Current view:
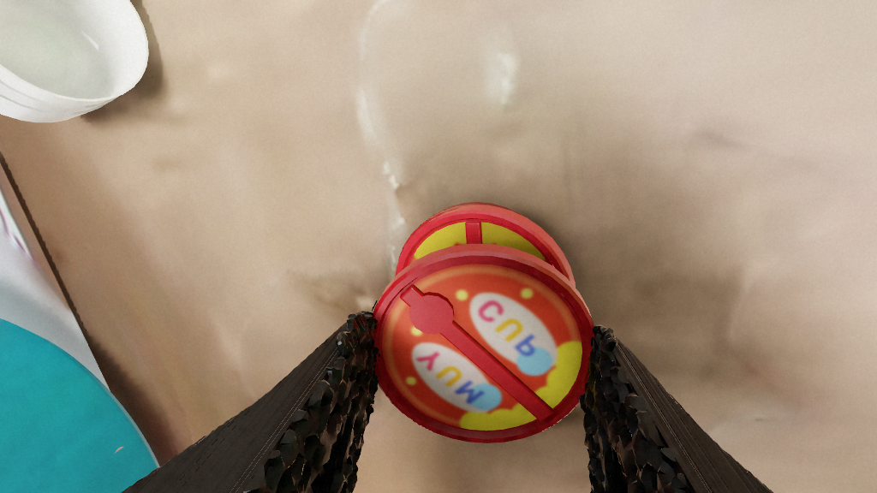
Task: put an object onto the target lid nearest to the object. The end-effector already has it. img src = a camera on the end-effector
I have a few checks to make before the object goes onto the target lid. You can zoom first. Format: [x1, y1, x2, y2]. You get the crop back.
[290, 3, 780, 493]
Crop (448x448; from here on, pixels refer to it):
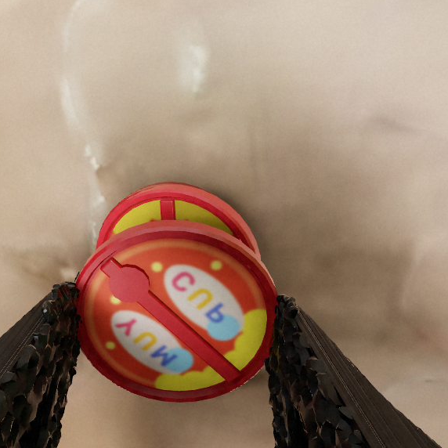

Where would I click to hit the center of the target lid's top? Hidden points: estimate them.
x=171, y=272

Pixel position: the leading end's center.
x=173, y=313

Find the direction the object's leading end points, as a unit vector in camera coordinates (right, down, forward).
[0.11, -0.39, 0.92]

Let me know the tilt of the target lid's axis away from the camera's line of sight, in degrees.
29.1 degrees

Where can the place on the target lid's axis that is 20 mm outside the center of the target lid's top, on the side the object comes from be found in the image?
x=148, y=304

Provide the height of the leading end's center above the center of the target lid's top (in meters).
0.020 m

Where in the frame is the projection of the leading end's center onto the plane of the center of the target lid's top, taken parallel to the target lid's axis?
x=192, y=279

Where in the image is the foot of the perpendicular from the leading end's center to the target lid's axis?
x=148, y=304

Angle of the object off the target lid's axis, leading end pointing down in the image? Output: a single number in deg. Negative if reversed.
-4.4

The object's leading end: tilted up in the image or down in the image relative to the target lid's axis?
Up

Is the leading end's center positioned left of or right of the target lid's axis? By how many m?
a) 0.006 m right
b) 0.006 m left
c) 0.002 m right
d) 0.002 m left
a

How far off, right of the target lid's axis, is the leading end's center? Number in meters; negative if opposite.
0.006

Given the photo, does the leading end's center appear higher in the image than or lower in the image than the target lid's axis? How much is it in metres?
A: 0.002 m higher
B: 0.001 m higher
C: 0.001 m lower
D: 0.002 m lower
C

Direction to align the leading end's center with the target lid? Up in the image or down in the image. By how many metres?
Up, 0.001 m

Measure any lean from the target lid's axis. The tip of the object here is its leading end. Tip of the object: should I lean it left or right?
Right.

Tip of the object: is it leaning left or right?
Left.

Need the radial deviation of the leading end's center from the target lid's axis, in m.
0.007 m
